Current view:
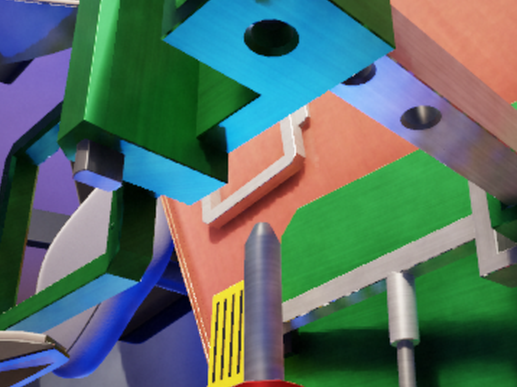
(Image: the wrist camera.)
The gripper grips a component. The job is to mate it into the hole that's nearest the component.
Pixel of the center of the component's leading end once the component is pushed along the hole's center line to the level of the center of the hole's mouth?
[261, 122]
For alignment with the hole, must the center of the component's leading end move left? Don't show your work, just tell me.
no
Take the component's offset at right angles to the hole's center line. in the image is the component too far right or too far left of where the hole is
too far left
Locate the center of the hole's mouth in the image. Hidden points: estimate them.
[271, 37]
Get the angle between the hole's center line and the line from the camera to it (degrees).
48
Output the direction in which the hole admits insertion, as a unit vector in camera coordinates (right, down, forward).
[-0.07, -0.88, 0.46]
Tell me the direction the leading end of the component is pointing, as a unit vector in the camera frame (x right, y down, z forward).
[-0.08, -0.84, 0.53]
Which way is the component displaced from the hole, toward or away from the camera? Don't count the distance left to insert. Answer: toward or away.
away
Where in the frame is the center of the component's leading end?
[262, 224]
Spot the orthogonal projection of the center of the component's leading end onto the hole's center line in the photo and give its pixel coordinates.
[273, 152]
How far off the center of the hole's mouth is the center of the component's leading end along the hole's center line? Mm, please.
21.0 mm
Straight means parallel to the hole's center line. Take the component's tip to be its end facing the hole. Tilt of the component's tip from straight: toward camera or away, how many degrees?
Away, 5°
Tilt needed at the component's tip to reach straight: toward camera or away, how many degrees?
Toward, 5°
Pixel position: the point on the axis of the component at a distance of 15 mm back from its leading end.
[263, 306]
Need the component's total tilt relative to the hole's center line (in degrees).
5
